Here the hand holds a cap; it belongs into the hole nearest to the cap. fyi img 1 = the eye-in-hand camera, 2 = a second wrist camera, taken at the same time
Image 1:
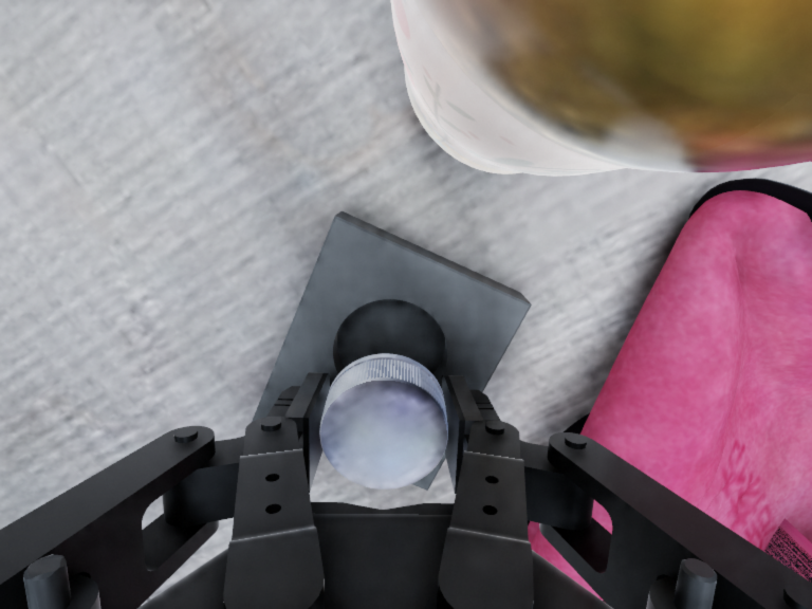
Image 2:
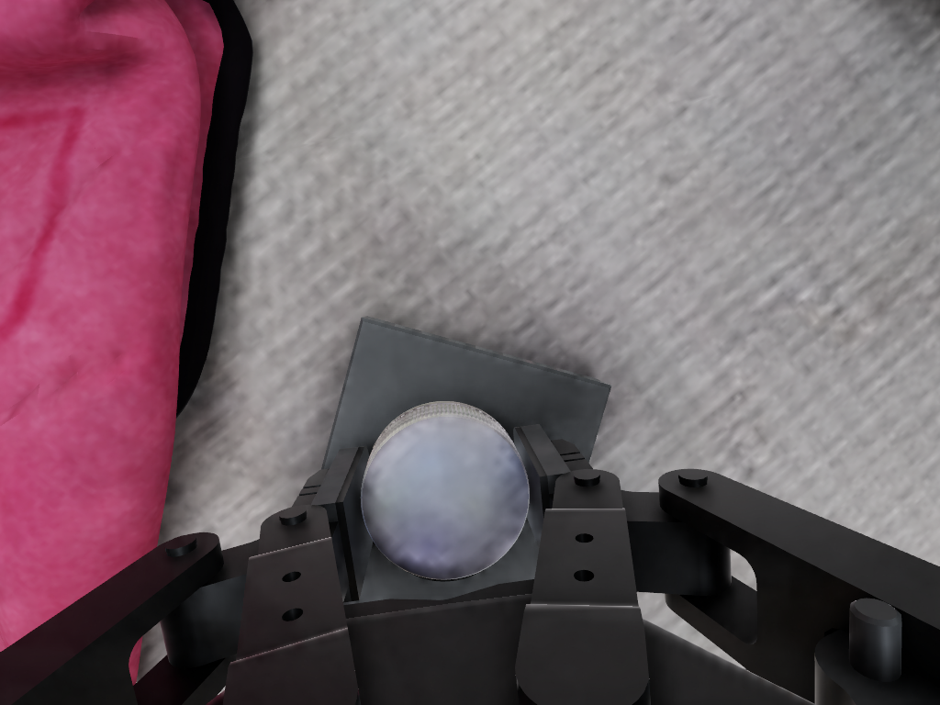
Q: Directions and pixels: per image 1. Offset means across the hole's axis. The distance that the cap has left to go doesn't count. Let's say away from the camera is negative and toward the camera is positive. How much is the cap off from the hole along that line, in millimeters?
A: -14 mm
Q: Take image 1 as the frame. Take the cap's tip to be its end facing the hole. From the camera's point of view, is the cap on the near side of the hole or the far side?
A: The far side.
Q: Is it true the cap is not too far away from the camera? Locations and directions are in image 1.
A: No
